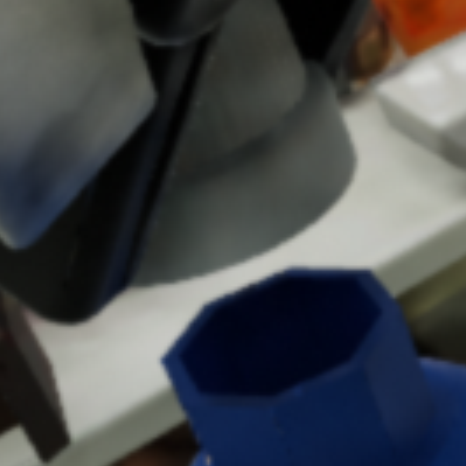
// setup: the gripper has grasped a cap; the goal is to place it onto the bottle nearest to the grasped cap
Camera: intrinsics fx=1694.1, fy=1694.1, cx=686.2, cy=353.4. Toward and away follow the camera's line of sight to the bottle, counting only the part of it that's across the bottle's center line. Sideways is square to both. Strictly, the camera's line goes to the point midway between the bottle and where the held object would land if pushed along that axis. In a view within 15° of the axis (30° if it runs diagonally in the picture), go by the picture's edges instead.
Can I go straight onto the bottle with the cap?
No. Move the cap 1.7 mm to the right and 4.8 mm nearer to the camera. Then guide it straight on.
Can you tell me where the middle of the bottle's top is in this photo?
[280, 333]
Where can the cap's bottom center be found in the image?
[204, 203]
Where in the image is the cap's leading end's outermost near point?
[232, 276]
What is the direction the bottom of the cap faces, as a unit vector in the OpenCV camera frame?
[0.18, 0.79, 0.59]
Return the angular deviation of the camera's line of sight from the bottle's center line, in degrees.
58 degrees
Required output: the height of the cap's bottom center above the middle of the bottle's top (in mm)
10.9 mm
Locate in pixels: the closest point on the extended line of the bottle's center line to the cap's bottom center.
[235, 222]
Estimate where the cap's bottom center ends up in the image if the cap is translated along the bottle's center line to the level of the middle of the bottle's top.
[249, 312]
